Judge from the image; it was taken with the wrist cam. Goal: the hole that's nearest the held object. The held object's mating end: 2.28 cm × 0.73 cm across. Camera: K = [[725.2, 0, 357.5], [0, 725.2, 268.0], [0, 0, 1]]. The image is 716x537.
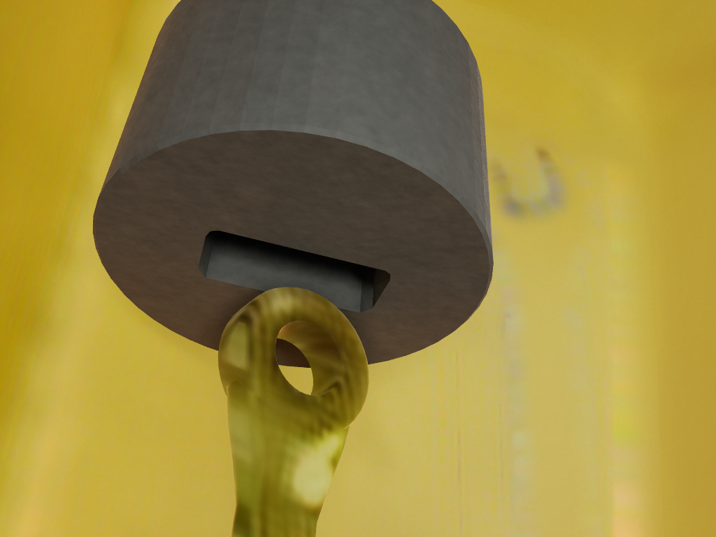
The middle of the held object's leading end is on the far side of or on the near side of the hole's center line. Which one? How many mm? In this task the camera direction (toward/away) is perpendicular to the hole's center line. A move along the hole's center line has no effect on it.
5 mm to the far side
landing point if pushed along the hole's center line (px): x=304, y=293
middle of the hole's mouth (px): x=293, y=274
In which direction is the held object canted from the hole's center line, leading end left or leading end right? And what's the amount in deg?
0 deg
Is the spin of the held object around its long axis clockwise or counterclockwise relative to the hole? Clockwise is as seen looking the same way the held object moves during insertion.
clockwise
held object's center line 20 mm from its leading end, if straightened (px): x=288, y=419
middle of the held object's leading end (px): x=303, y=299
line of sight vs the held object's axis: 57 deg
